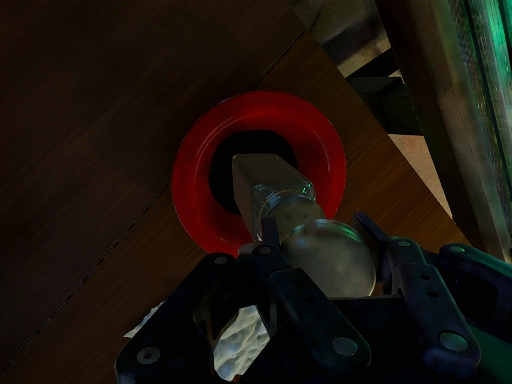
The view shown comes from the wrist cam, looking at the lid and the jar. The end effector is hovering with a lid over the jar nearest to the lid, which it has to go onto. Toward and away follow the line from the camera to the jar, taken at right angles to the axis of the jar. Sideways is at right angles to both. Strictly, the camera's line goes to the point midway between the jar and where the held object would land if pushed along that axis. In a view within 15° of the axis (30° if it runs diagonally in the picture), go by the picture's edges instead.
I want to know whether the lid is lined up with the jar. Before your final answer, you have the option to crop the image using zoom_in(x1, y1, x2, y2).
zoom_in(200, 170, 390, 360)
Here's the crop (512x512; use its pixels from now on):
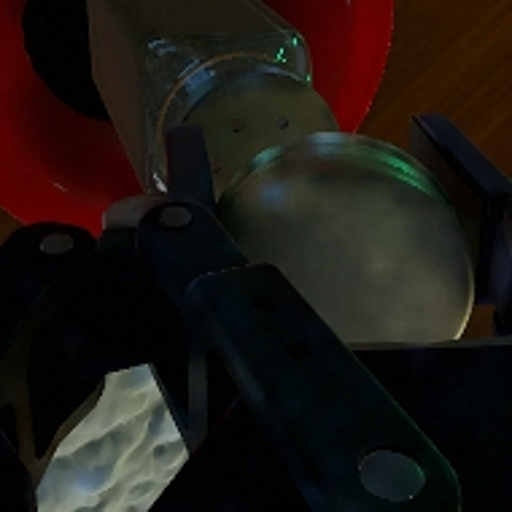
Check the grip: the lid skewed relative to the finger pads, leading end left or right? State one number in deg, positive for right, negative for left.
1
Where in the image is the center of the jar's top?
x=259, y=163
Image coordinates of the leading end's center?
x=333, y=250
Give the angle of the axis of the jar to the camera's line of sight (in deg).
34
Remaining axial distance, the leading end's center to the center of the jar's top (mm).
36 mm
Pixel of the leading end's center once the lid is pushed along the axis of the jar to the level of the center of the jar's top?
x=258, y=164
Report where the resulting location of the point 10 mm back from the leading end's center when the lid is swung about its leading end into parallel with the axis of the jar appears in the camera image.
x=360, y=281
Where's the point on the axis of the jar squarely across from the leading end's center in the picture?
x=335, y=248
